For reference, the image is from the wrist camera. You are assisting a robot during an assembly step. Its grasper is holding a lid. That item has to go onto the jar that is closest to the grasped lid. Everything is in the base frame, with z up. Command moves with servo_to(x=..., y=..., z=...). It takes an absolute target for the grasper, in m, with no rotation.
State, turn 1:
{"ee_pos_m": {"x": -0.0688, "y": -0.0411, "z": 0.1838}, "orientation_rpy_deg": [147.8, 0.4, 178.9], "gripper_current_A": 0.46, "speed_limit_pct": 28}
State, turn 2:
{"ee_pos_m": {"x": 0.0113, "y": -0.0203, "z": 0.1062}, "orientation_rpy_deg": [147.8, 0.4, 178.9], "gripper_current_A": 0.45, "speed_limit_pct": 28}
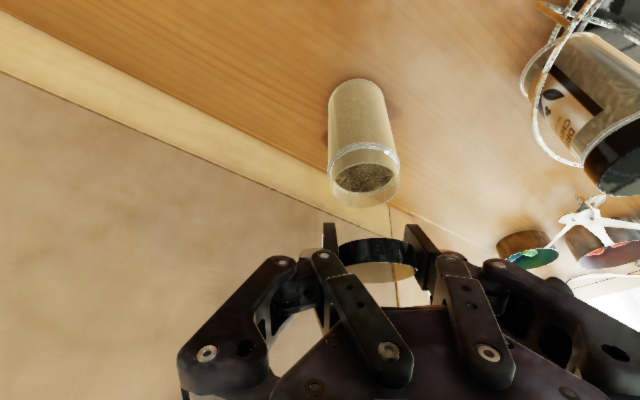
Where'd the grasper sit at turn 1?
{"x": -0.0688, "y": -0.0411, "z": 0.1838}

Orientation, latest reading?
[147.8, 0.4, 178.9]
